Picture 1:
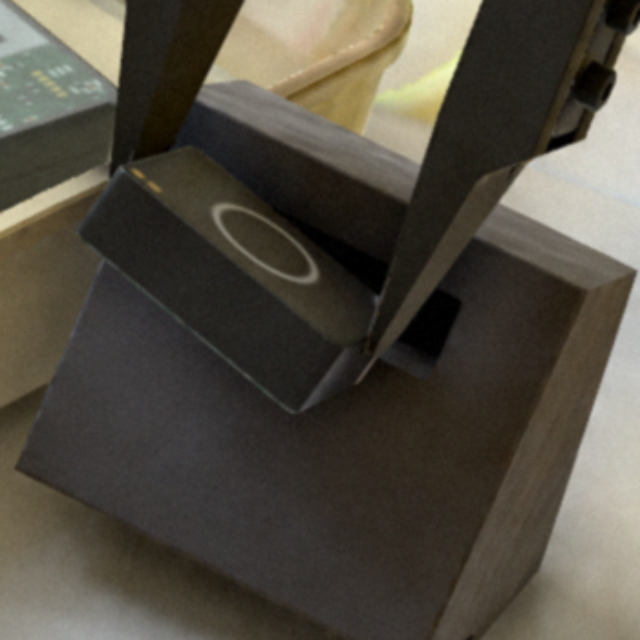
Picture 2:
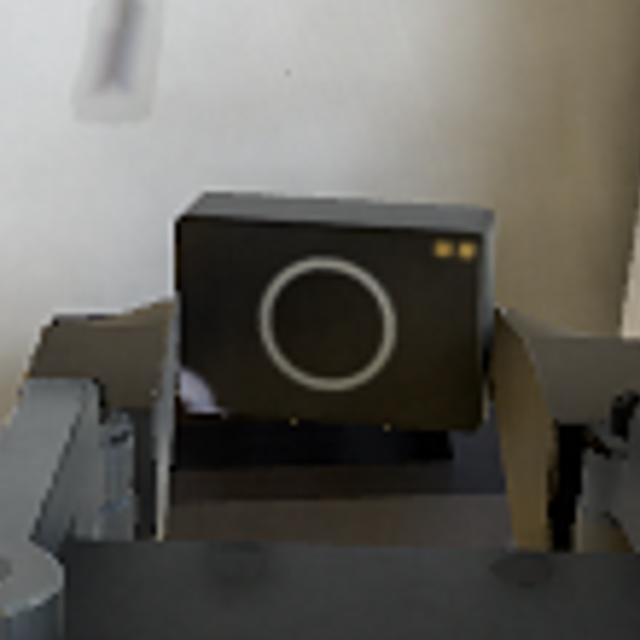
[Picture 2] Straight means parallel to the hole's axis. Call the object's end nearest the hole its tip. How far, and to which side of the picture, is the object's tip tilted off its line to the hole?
2° to the left
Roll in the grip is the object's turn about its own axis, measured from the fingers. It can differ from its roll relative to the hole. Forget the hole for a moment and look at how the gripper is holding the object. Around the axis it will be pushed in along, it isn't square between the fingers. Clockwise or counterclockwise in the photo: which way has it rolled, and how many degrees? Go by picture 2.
clockwise, 13 degrees
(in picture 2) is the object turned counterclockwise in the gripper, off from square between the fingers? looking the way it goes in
no
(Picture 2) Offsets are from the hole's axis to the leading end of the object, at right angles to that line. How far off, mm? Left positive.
-5 mm
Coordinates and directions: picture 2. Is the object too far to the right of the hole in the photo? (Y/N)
Y
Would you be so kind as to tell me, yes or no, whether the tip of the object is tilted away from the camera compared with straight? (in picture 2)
No
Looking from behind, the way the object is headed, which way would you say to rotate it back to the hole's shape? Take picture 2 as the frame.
Counterclockwise.
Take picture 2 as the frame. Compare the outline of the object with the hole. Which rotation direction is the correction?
Counterclockwise
